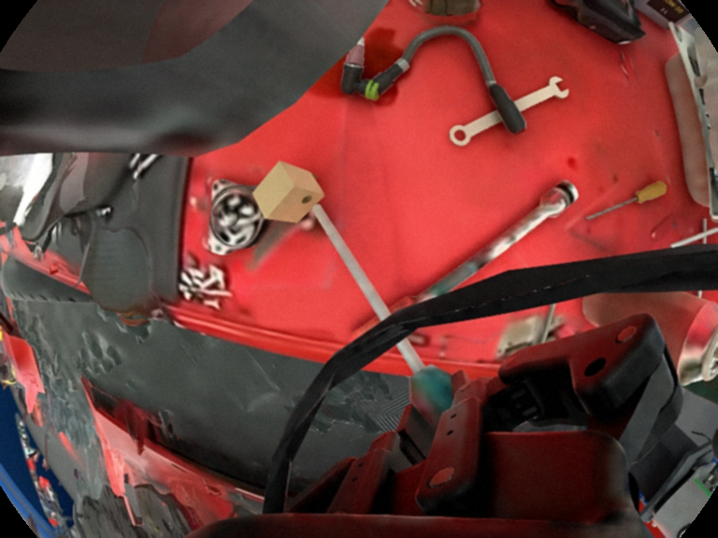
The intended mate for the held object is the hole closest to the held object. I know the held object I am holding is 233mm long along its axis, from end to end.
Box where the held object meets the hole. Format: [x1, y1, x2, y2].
[260, 170, 360, 270]
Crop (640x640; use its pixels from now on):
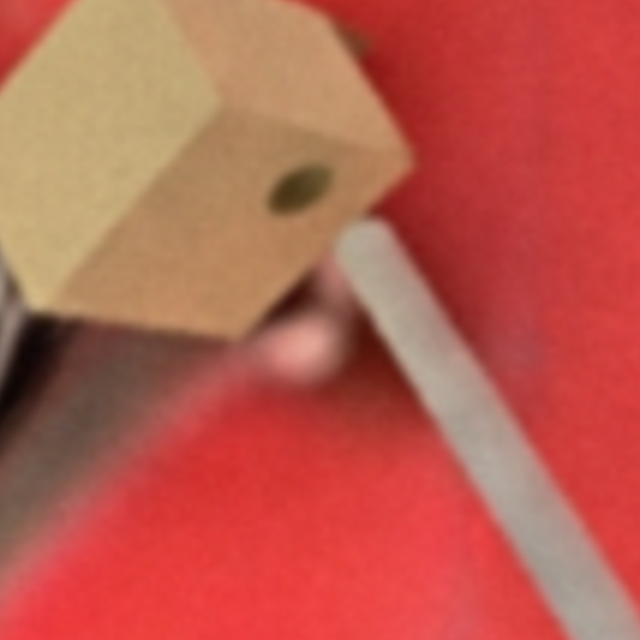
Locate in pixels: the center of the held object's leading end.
(359, 238)
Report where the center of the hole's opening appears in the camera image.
(301, 189)
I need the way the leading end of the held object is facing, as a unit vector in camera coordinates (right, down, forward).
[-0.47, -0.74, 0.49]
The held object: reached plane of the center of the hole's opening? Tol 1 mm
No
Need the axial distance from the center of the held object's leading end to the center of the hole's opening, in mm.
9.7 mm
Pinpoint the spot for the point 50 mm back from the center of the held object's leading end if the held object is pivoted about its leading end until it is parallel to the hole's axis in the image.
(580, 599)
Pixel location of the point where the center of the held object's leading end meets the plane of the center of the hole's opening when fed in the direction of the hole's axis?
(321, 176)
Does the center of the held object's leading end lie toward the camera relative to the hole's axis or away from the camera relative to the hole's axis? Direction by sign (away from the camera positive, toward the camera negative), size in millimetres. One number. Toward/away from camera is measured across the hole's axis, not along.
-0.1
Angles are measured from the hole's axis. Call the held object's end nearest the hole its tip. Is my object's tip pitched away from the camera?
Yes.
